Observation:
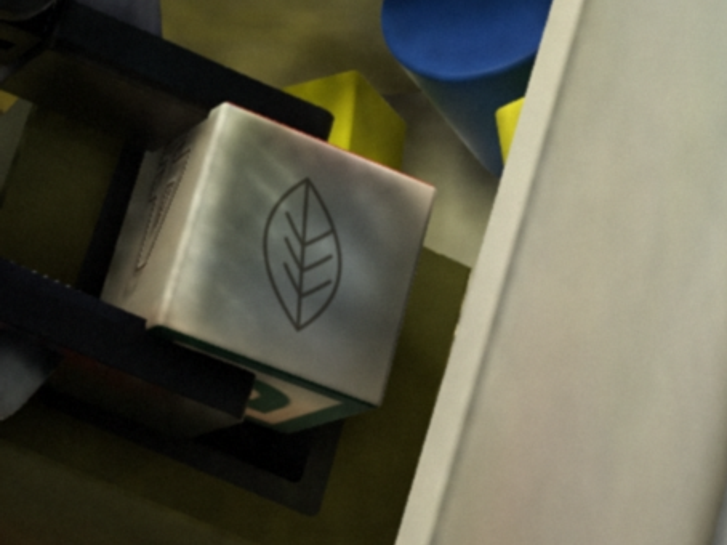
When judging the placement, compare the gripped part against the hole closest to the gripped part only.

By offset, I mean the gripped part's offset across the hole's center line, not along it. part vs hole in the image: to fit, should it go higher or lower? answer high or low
low
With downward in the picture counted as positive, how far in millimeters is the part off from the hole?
-4 mm
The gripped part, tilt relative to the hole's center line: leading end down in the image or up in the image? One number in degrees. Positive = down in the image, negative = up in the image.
-9
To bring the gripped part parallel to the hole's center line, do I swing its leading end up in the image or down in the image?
Down
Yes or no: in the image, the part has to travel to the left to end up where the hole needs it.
No
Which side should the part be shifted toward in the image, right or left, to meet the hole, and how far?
Right, 2 mm
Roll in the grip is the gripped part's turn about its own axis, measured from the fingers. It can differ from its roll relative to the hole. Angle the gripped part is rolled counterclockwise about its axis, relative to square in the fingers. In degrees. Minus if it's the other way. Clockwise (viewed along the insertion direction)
1
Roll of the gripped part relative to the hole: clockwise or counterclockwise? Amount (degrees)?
4 deg counterclockwise
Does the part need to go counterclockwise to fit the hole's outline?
No
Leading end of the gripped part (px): (215, 292)
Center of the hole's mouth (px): (220, 326)
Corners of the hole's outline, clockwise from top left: (141, 169), (360, 268), (299, 485), (69, 388)
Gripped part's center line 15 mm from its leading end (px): (260, 273)
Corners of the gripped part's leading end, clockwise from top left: (143, 148), (345, 228), (287, 436), (78, 361)
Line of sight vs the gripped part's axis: 24 deg
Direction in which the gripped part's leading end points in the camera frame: [-0.46, 0.19, 0.87]
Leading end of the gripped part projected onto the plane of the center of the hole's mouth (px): (208, 298)
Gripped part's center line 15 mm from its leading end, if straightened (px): (262, 256)
